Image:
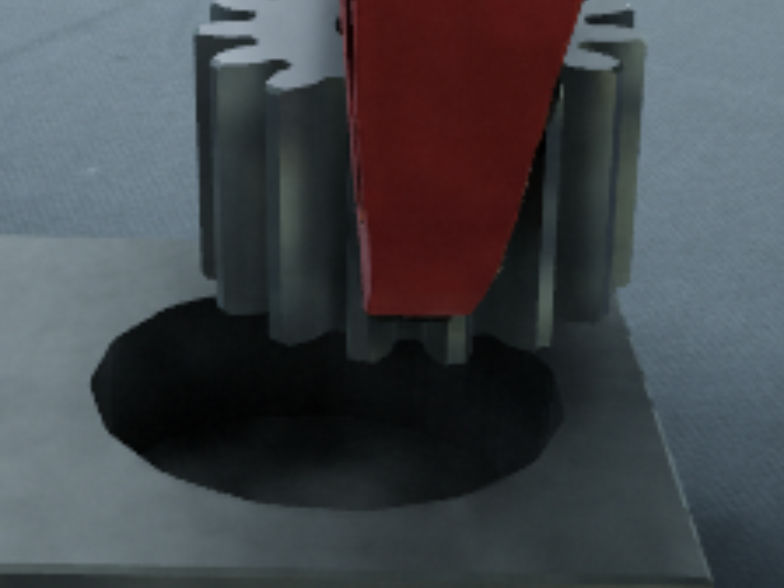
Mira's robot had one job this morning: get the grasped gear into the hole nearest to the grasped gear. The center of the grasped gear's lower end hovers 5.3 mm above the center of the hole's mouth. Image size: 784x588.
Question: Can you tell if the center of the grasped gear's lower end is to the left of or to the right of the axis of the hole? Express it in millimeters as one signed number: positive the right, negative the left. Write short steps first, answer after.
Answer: Leading end at (414,272), hole at (327,388)
Gap along the axis ≈ 5.3 mm
Pushed straight in, it lands at (411,319)
Its miss has a component of 79.2 px to the right
Scale that way ≈ 10.22 px/mm
Offset = 79.2 / 10.22 = 7.7 mm
Answer: +7.7

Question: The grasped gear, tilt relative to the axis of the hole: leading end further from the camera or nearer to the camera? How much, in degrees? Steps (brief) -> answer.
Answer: If it were straight, the grasped gear would be seen about 65° from end-on
It's seen about 65° from end-on
Its top leans 65 - 65 = 0°
Answer: 0°

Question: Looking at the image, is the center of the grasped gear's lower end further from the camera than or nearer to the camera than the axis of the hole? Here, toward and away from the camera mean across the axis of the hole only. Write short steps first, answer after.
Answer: Leading end at (414,272), hole at (327,388)
Gap along the axis ≈ 5.3 mm
Pushed straight in, it lands at (411,319)
Its miss has a component of 73.5 px further from the camera
Scale that way ≈ 4.7 px/mm
Offset = 73.5 / 4.7 = 15.6 mm
Answer: Further

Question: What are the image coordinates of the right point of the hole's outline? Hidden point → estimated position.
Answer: (564,403)

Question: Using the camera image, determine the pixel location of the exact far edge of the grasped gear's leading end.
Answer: (417,187)

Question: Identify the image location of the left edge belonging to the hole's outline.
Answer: (92,373)

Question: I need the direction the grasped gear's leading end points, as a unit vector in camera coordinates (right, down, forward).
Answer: [0.02, 0.86, 0.51]

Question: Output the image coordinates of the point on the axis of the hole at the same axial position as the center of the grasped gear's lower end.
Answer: (329,338)
